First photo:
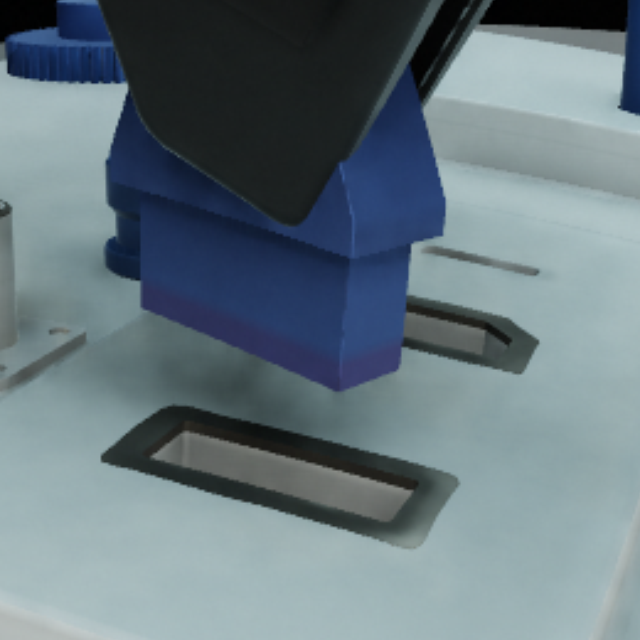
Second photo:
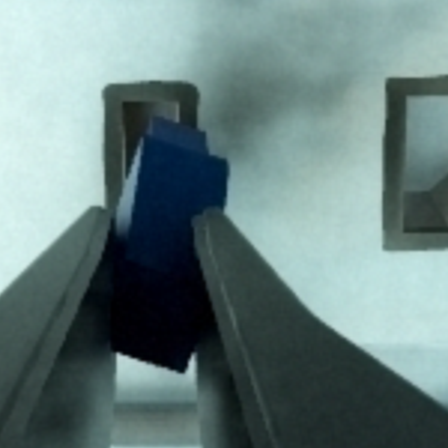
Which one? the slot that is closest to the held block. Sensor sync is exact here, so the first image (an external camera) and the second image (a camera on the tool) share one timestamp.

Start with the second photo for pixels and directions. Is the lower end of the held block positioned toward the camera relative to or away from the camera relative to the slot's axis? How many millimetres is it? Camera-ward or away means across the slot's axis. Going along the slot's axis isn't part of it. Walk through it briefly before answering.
The second photo: leading end at (155, 191), slot at (151, 172)
The first photo: leading end at (265, 336), slot at (279, 467)
Let g be the gap along the axis, d the offset away from the second photo's camera, and s the offset to the right in the second photo
s ≈ 0.5 mm
In the second photo it looks 2.3 mm out along the axis: 0.42 g + 0.91 d = 2.3
In the first photo it looks 9.0 mm out along the axis: 0.9 g - 0.16 d + 0.41 s = 9.0
Solving: g = 9.4 mm, d = -1.8 mm
=> Toward, 1.8 mm
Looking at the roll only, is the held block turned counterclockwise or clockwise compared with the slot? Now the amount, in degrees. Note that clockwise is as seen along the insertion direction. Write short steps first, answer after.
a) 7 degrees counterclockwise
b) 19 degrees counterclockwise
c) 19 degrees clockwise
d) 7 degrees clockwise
Across its leading end, its midline runs from (129, 183) to (182, 199)
Matched to the slot, that would run from (128, 191) to (183, 191)
So it's rolled about 19° clockwise
=> c
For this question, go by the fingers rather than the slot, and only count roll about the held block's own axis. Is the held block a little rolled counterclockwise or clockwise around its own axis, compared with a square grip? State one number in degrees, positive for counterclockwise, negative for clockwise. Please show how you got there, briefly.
Across its leading end, its midline runs from (129, 183) to (182, 199)
Square in the fingers, that would run from (128, 191) to (183, 191)
So it's rolled about 19° clockwise
=> -19
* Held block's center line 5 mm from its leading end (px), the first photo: (269, 269)
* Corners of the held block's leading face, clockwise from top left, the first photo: (139, 309), (203, 291), (400, 369), (339, 393)
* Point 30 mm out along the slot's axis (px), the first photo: (297, 47)
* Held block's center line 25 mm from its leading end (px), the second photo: (154, 314)
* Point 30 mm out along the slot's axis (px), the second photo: (153, 301)
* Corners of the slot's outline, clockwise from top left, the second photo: (120, 100), (179, 100), (182, 241), (124, 241)
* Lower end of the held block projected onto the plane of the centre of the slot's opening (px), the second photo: (155, 158)
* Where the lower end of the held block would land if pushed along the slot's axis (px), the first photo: (258, 458)
